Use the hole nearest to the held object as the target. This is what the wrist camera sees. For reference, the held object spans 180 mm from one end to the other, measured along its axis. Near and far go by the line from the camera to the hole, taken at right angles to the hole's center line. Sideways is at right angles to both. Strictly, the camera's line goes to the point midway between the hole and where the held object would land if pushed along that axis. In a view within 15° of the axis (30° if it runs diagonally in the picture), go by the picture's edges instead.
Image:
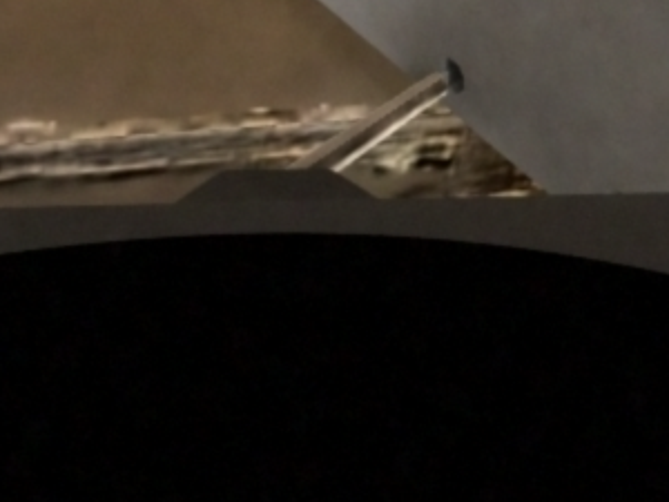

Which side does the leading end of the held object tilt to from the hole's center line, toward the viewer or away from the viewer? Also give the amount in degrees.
away, 7 degrees
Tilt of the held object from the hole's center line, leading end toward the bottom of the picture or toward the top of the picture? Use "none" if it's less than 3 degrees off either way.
up
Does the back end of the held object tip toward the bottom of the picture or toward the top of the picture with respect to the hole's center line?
down
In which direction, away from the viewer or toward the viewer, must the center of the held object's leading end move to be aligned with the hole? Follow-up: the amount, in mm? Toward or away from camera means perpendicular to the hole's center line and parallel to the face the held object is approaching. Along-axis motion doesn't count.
0 mm
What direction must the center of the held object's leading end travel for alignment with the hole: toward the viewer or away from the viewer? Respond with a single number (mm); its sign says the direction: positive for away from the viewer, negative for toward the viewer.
0
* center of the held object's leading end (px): [442, 81]
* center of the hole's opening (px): [452, 76]
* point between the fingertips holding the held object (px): [273, 220]
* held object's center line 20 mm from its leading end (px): [339, 151]
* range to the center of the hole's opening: 14.7 cm
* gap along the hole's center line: 2 mm
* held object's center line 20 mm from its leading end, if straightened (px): [326, 143]
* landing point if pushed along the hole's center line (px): [451, 76]
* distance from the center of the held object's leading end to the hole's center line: 0 mm
